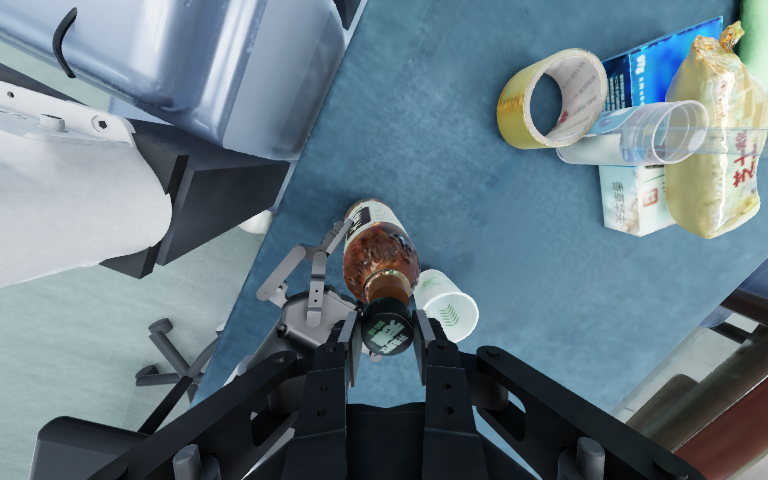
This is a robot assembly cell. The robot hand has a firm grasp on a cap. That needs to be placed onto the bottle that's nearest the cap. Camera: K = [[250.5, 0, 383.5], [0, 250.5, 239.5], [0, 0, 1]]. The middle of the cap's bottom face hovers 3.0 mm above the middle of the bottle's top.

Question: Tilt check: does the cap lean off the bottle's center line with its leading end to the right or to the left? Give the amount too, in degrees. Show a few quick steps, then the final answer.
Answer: Leading end at (386, 318)
10 mm back along its center line: (386, 328)
If it were straight, that would be at (388, 328)
The difference has a component of 1.4 px to the left
At about 1.71 px/mm, that's 1.4 / 1.71 = 0.8 mm
Its back end leans asin(0.8 / 10) = 5° that way, so its leading end points to the right
So: Right, 5°
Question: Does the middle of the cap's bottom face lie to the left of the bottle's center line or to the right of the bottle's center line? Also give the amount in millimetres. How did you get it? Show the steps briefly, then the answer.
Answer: Leading end at (386, 318), bottle at (389, 303)
Gap along the axis ≈ 3.0 mm
Pushed straight on, it lands at (386, 315)
Its miss has a component of 4.8 px to the left
Scale that way ≈ 1.59 px/mm
Offset = 4.8 / 1.59 = 3.0 mm
So: Left, 3.0 mm
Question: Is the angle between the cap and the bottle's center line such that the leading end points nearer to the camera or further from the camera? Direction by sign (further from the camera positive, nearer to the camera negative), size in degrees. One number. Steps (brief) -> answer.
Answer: If it were straight, the cap would be seen about 36° from end-on
It's seen about 34° from end-on
Its back end leans 36 - 34 = 2° nearer to the camera, so its leading end points further from the camera
So: 2
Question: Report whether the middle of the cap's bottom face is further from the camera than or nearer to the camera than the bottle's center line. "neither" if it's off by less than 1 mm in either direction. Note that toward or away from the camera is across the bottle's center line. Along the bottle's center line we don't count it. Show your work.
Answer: Leading end at (386, 318), bottle at (389, 303)
Gap along the axis ≈ 3.0 mm
Pushed straight on, it lands at (386, 315)
Its miss has a component of 11.4 px further from the camera
Scale that way ≈ 1.36 px/mm
Offset = 11.4 / 1.36 = 8.4 mm
So: Further
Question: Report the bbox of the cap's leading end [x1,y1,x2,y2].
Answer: [362, 296, 411, 339]
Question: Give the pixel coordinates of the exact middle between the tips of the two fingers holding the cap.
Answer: (387, 330)
